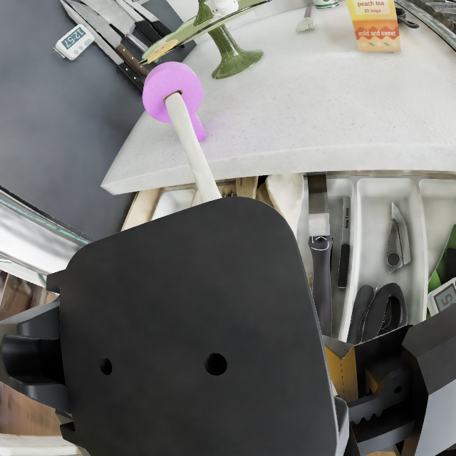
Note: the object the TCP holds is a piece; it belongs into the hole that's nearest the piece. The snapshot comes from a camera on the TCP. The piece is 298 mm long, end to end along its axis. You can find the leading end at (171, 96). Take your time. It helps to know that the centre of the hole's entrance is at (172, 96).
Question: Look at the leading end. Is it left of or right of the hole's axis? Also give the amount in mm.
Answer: left, 1.0 mm
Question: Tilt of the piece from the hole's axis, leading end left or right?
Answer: left
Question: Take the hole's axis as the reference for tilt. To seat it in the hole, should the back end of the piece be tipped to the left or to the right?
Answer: left
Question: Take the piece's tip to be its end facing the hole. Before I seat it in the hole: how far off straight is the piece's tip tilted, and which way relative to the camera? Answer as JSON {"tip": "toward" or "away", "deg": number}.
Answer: {"tip": "toward", "deg": 14}
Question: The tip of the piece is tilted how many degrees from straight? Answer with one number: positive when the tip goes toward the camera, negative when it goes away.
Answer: +14°
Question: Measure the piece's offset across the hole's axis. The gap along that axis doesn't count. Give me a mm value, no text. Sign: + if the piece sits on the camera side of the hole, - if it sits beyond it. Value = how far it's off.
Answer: 6.2
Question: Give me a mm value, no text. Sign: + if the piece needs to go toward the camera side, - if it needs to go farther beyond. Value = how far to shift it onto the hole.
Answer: -6.2
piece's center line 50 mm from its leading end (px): (181, 121)
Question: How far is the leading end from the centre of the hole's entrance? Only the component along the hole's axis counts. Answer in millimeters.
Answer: Hard to tell from this far: roughly 0 to 24 mm. A closer look would settle it.
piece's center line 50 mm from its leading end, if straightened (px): (175, 112)
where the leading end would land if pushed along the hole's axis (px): (171, 92)
